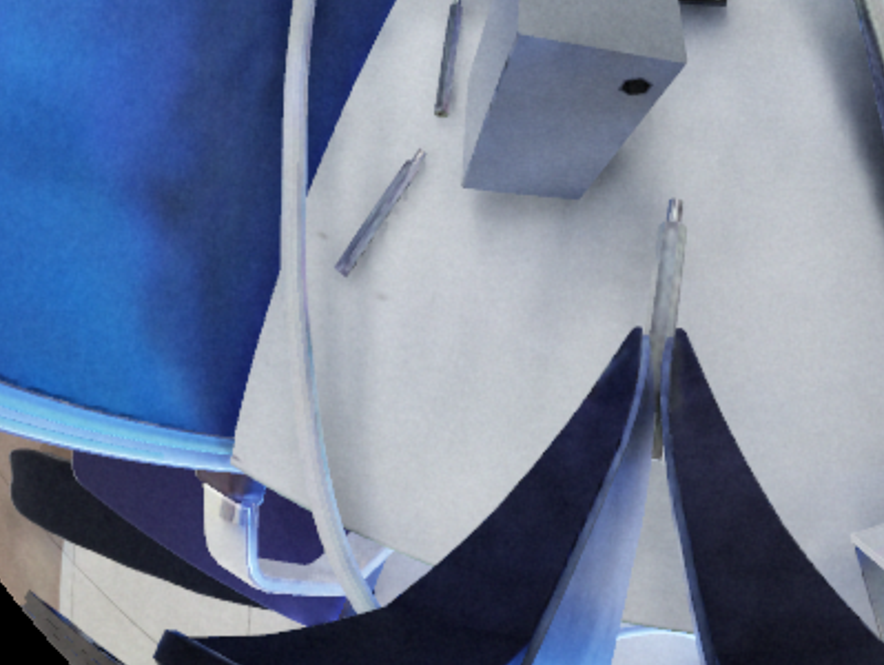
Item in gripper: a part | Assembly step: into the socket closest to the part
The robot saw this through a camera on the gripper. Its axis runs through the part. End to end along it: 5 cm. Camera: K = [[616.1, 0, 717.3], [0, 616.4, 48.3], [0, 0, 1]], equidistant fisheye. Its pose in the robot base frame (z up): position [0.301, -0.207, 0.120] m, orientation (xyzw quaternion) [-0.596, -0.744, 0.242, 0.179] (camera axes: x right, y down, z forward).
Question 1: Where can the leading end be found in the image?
(676, 201)

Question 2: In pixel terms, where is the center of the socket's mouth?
(635, 86)

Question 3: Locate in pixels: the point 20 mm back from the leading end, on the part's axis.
(664, 297)

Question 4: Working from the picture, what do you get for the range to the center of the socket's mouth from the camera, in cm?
12.8 cm

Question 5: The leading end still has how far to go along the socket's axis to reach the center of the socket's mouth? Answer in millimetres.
24.2 mm

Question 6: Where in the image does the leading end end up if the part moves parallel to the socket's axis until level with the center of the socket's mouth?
(662, 96)

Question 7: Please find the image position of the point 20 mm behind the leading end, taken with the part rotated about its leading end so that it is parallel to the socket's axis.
(690, 300)

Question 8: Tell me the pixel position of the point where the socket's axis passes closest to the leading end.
(646, 195)

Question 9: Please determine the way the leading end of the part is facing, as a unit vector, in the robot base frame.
[-0.98, -0.15, -0.13]

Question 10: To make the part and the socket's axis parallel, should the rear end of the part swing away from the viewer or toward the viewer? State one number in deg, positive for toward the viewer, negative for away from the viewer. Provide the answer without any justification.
-7.1

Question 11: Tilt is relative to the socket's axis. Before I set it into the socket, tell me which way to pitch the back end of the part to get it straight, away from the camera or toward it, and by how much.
Away from the camera by 7.1°

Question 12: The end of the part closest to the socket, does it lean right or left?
It leans right.

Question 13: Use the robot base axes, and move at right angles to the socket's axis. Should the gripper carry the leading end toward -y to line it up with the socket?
Yes

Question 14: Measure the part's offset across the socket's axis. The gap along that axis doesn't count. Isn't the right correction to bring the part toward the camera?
Yes

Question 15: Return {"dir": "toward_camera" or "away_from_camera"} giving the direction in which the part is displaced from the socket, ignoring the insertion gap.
{"dir": "away_from_camera"}
